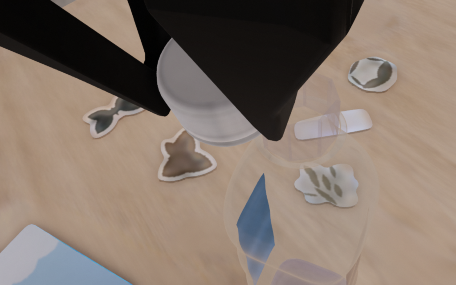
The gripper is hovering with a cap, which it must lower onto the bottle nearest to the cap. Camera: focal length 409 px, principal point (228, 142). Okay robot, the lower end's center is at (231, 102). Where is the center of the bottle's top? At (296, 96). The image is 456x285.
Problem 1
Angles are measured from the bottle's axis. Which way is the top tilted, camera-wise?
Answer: Toward the camera.
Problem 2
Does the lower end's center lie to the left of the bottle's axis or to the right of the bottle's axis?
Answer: Left
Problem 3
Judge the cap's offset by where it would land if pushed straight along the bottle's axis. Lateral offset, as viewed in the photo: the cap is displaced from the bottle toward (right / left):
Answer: Left
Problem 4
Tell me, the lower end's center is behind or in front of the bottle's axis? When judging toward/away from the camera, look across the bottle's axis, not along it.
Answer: In front
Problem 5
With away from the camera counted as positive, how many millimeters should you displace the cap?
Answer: 5.5 mm
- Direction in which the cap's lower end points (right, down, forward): [0.23, 0.43, 0.87]
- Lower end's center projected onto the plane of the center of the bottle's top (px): (234, 116)
